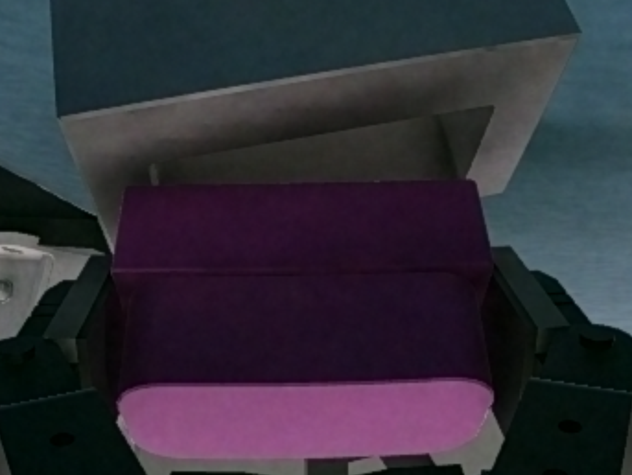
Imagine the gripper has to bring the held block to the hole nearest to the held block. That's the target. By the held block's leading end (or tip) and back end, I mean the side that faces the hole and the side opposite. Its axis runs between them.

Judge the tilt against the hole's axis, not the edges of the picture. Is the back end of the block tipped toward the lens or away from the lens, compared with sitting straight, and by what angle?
Toward the lens, 16°

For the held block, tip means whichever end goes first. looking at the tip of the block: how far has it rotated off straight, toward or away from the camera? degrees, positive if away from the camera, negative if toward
+16°

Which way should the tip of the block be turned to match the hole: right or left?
Left

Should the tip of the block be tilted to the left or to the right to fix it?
The tip should be tilted to the left.

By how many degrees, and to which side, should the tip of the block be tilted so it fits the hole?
9° to the left

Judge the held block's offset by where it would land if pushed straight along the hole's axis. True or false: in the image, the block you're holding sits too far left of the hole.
True

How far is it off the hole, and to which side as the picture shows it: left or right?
7 mm to the left

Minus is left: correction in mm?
7 mm
